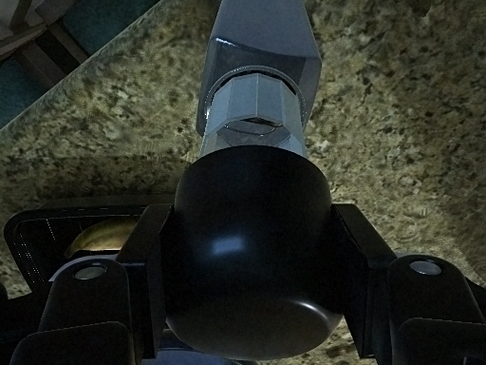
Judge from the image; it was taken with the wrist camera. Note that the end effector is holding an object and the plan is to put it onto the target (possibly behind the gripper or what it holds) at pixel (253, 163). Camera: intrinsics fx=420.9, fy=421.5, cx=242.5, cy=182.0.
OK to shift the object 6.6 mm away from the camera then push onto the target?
No. Swing the object's tail end 12.3° towards the camera, pivoting on its leading end. Then make that move, and slide it straight on.
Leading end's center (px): [253, 200]
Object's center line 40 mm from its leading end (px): [251, 329]
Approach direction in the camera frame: [0.04, -0.59, 0.81]
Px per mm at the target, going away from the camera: 2.3
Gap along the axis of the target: 30.4 mm
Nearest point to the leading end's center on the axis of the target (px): [251, 216]
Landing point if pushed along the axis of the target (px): [254, 147]
